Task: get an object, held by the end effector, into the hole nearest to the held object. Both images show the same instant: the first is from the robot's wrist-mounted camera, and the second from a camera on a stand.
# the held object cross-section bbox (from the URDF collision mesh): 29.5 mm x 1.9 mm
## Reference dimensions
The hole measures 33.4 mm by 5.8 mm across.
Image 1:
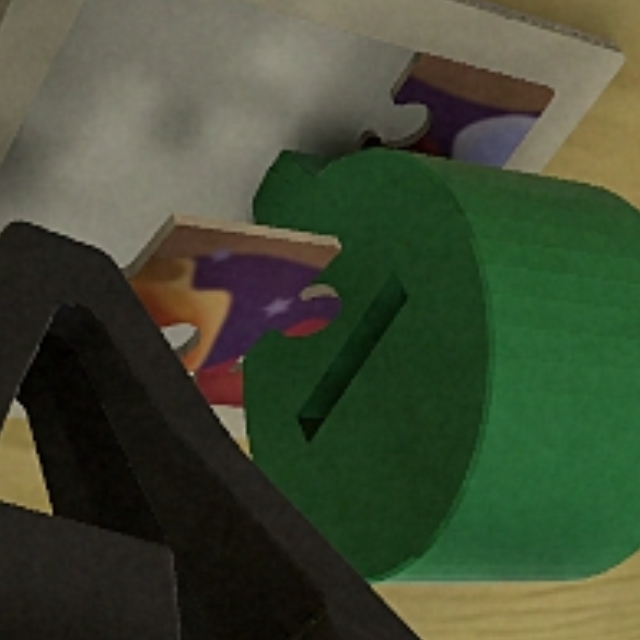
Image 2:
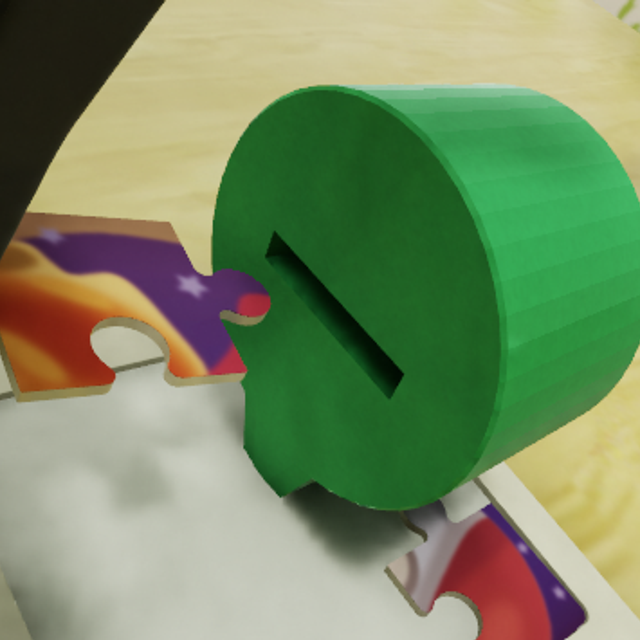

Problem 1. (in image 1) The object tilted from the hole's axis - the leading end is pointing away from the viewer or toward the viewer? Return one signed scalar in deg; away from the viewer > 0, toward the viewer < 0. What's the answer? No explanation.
11
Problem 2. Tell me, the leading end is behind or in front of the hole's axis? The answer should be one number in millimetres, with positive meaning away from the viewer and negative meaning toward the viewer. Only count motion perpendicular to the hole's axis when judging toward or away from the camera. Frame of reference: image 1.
-4.0
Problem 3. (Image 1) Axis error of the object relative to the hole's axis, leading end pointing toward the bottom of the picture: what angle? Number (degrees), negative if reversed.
0
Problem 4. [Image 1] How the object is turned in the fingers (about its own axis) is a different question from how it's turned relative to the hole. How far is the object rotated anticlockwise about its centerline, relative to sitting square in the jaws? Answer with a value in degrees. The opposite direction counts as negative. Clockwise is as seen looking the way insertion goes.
0
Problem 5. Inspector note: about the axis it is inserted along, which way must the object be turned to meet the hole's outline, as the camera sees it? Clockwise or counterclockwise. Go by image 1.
counterclockwise
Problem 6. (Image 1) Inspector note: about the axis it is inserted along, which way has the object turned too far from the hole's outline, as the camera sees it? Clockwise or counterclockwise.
clockwise
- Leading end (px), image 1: (331, 313)
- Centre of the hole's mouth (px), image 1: (349, 359)
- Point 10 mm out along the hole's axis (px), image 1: (294, 355)
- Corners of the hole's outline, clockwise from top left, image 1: (394, 269), (408, 297), (308, 445), (296, 416)
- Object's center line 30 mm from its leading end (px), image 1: (173, 297)
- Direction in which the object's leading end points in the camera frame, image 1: [0.75, 0.14, 0.64]
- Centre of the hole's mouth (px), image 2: (329, 311)
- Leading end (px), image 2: (265, 296)
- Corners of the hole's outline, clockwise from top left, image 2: (274, 230), (404, 374), (389, 400), (264, 258)
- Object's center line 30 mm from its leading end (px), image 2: (68, 297)
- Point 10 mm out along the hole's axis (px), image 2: (278, 326)
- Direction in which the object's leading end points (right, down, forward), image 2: [0.72, -0.06, 0.69]
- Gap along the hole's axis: 6.6 mm
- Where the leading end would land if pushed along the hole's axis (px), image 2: (298, 288)
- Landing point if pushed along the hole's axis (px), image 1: (368, 317)
